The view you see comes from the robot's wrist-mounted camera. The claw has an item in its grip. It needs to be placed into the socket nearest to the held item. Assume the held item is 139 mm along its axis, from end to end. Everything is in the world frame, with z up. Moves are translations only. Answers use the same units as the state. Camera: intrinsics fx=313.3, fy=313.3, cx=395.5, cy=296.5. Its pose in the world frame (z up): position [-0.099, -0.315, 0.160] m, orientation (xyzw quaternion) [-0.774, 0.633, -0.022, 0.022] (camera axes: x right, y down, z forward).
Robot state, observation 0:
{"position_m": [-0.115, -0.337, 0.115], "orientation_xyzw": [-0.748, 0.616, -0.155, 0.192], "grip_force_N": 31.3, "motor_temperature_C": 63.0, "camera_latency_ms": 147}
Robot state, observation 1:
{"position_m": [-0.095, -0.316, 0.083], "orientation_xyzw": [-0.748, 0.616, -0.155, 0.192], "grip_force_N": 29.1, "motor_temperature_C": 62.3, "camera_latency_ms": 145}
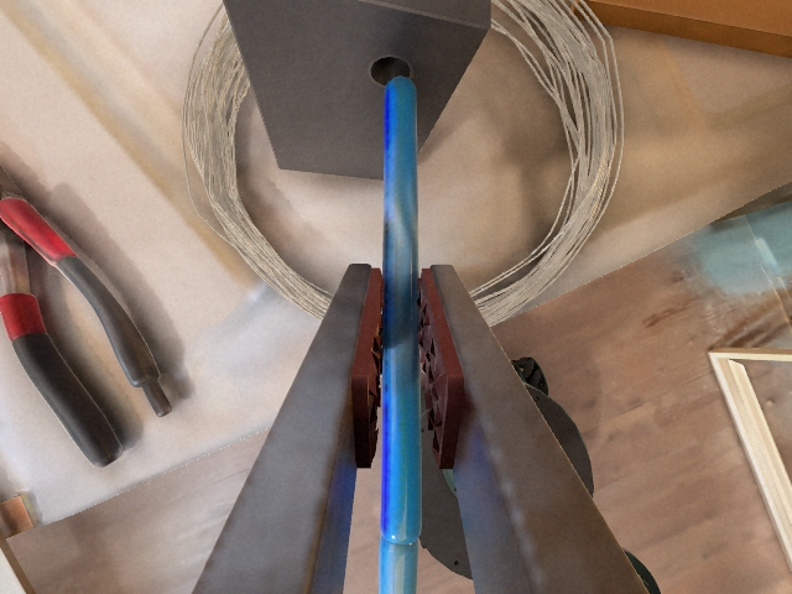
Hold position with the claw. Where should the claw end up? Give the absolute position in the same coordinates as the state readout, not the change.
[-0.095, -0.316, 0.083]
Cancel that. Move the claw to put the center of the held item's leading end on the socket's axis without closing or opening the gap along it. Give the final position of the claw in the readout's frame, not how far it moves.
[-0.096, -0.313, 0.083]
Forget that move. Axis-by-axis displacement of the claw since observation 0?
[0.020, 0.021, -0.032]
